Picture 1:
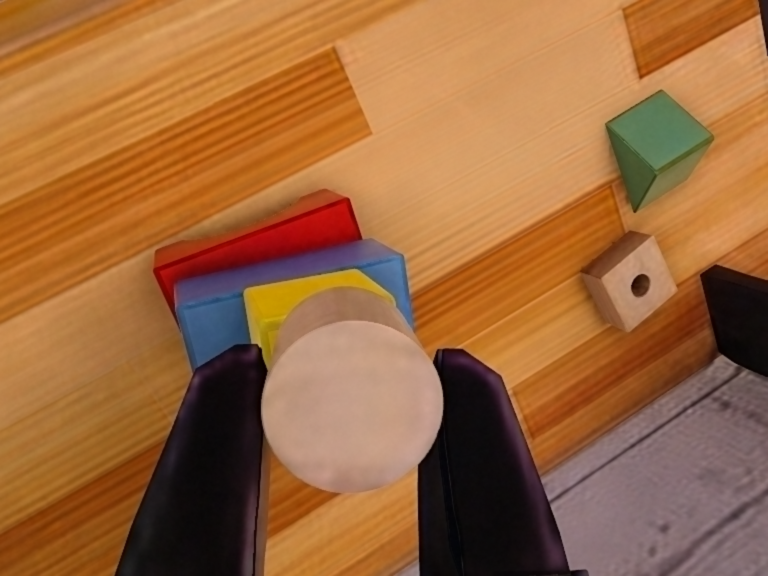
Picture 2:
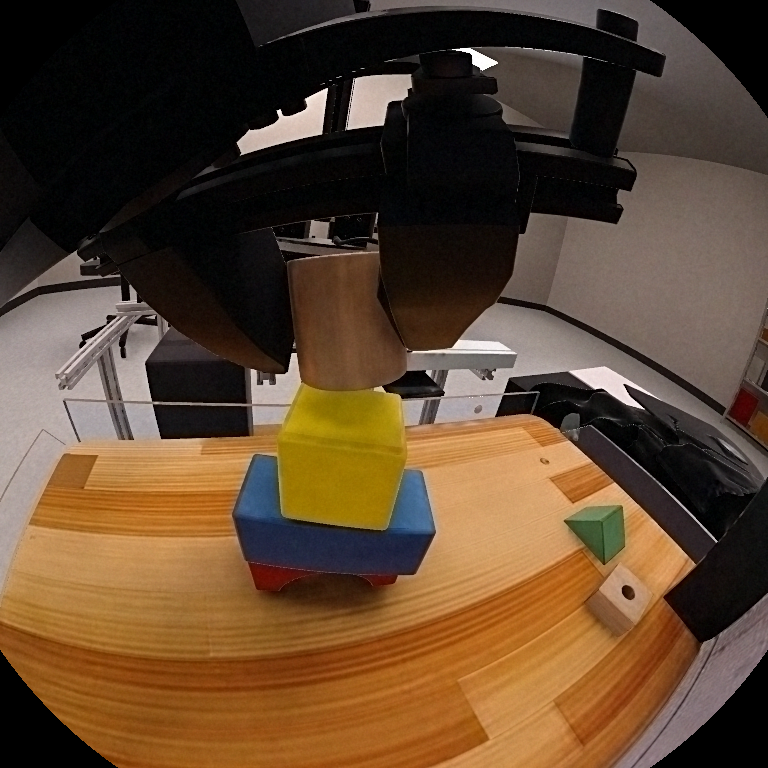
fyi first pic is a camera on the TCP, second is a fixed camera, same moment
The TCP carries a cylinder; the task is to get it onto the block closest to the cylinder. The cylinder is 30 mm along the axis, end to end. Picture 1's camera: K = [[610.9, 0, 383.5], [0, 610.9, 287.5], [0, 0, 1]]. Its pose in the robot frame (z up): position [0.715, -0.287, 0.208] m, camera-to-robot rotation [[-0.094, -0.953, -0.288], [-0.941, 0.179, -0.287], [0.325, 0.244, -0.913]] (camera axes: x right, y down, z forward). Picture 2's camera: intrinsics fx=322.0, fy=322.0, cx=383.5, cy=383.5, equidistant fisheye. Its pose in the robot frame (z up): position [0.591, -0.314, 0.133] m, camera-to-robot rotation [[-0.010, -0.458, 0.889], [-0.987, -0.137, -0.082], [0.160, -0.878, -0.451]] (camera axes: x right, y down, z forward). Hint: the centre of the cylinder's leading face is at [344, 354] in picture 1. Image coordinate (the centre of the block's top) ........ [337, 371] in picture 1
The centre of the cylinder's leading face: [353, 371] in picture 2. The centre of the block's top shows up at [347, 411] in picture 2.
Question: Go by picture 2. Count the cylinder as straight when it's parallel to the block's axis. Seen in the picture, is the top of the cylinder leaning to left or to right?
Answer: left
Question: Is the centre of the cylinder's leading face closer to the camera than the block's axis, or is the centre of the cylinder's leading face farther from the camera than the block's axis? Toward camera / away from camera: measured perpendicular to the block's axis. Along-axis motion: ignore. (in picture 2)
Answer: farther
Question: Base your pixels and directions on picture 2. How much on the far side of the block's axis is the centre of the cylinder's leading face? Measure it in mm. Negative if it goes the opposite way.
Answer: +7.0
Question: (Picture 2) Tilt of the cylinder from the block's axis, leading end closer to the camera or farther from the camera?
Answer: closer
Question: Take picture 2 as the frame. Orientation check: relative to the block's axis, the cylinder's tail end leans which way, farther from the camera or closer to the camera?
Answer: farther
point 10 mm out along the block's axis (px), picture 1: [350, 390]
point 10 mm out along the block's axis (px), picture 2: [351, 376]
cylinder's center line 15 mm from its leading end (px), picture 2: [348, 314]
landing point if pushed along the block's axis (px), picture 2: [350, 397]
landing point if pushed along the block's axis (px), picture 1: [334, 341]
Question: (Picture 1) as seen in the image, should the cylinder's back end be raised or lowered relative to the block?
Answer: it should be lowered.
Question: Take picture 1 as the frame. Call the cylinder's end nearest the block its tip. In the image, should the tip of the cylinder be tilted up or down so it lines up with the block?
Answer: up
